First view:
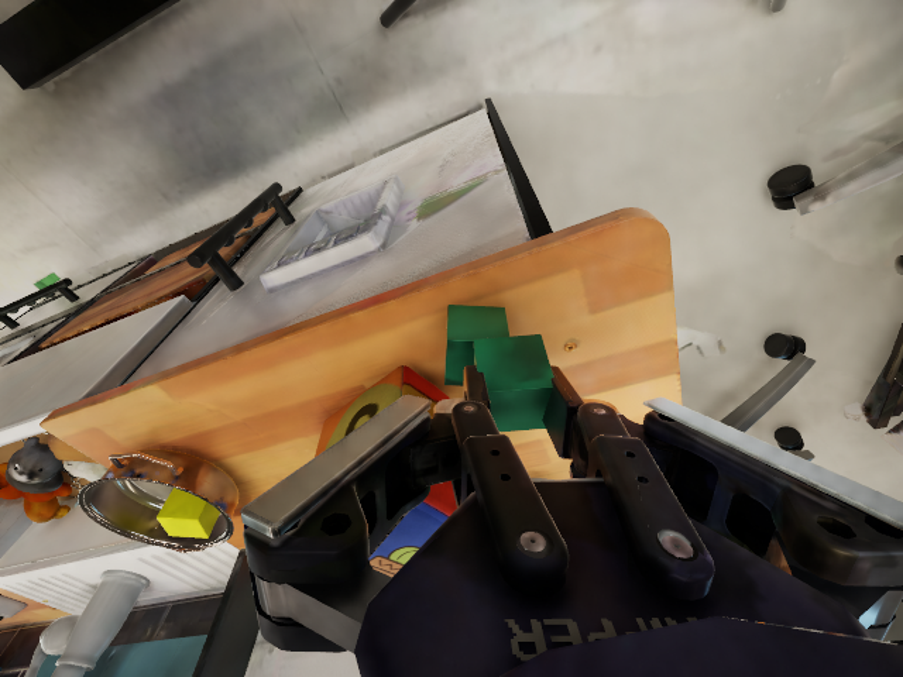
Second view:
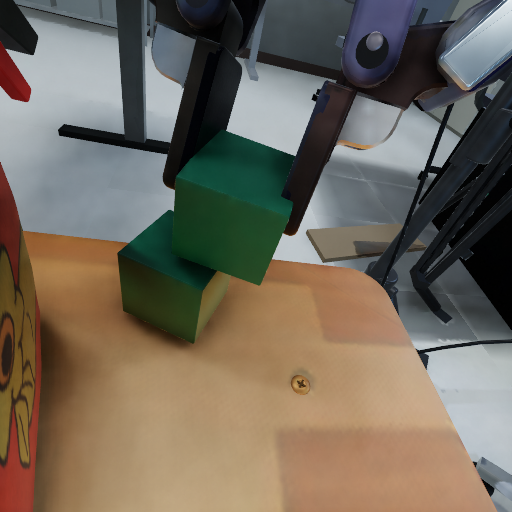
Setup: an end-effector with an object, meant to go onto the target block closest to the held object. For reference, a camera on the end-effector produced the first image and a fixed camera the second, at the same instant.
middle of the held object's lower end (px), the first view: (506, 358)
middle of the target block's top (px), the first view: (476, 365)
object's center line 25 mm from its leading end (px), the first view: (515, 403)
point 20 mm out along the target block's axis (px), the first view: (478, 396)
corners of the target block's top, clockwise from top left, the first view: (446, 339), (511, 342), (503, 388), (444, 386)
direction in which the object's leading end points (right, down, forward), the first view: [-0.04, -0.71, 0.71]
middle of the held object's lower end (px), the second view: (229, 239)
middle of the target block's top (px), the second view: (183, 244)
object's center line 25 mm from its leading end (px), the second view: (245, 179)
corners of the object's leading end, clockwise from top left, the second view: (204, 200), (279, 227), (260, 287), (170, 254)
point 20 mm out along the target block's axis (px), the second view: (188, 193)
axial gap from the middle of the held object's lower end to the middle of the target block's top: 3.2 mm
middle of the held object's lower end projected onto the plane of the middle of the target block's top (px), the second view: (228, 246)
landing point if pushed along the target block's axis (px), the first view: (505, 354)
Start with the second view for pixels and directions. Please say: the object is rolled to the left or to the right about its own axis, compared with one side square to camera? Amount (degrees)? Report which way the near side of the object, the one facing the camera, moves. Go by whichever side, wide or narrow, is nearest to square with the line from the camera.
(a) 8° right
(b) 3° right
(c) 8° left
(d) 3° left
c
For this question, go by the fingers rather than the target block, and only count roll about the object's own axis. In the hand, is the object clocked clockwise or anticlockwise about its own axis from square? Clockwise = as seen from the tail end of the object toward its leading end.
anticlockwise
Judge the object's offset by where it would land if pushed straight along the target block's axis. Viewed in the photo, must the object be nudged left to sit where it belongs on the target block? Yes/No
Yes
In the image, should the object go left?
Yes
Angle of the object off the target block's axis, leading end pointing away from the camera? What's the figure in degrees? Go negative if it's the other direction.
7
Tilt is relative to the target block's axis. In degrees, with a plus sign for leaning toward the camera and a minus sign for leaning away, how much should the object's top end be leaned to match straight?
-7°
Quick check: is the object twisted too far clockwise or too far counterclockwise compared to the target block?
counterclockwise
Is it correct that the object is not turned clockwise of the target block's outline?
Yes
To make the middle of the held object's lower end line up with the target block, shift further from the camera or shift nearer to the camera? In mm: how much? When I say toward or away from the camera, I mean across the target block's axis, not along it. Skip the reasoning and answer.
nearer, 2.6 mm
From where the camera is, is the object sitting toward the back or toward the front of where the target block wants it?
back
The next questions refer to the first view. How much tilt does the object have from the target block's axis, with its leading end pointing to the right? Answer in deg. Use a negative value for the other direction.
-2
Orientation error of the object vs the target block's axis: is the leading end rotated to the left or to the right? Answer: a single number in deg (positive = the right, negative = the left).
-2
